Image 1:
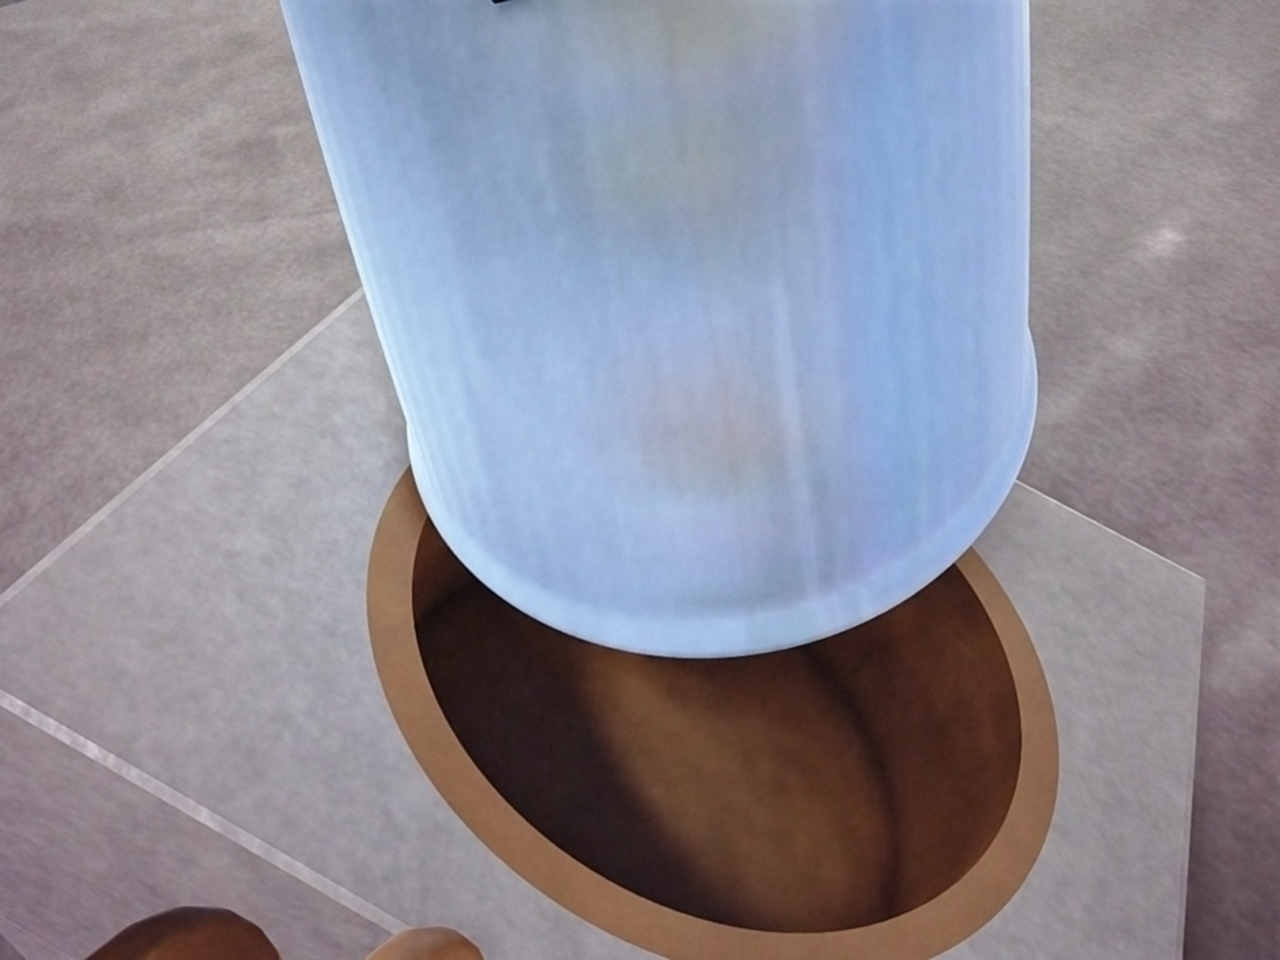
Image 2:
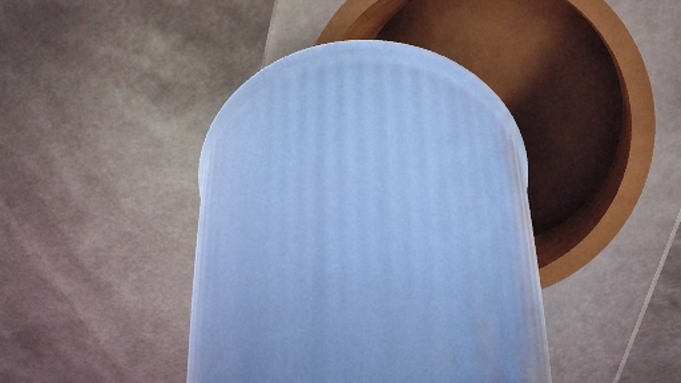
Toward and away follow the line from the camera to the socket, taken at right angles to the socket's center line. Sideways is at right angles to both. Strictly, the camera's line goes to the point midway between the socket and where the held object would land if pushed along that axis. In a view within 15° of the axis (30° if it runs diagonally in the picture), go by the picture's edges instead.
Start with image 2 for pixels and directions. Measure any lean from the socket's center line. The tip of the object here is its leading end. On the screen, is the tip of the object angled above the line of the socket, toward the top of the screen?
Yes
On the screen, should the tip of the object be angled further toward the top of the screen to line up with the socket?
No
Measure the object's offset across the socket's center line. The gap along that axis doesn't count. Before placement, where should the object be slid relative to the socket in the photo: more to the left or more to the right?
It should be slid more to the right.
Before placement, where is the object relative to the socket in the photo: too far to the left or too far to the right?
It's too far to the left.
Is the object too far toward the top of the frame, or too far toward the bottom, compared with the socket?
Too far toward the bottom
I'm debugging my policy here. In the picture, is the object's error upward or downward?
Downward
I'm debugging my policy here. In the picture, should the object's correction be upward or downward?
Upward
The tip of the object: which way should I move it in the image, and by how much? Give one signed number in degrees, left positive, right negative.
-15.1°
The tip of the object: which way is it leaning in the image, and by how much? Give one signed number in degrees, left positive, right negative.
15.1°
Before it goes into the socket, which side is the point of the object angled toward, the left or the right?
It's angled toward the left.
